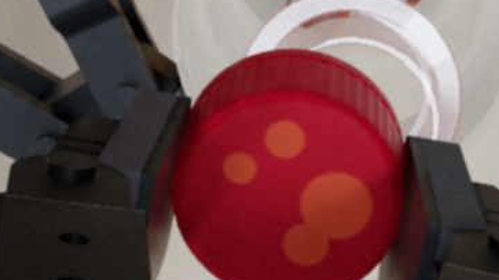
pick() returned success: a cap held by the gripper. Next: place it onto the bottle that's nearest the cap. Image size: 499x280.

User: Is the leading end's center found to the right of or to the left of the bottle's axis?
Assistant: left
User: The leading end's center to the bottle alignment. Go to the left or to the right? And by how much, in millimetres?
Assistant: right, 7 mm
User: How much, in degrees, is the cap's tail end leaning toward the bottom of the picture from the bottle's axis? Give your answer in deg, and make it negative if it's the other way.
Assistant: 7
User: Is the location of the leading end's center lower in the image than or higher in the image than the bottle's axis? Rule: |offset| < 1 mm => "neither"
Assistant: lower
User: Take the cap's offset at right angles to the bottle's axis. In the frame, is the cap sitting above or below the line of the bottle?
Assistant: Below
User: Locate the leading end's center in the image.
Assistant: [293, 153]
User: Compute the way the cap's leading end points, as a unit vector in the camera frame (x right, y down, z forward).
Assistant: [0.05, -0.32, 0.95]
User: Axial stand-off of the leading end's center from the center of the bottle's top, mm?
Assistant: Unclear from nearly end-on: roughly 0 to 21 mm. A side view would settle it.
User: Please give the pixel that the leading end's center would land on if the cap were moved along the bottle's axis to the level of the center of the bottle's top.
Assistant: [295, 142]
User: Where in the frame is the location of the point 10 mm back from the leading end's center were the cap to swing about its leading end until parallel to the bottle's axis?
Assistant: [289, 174]
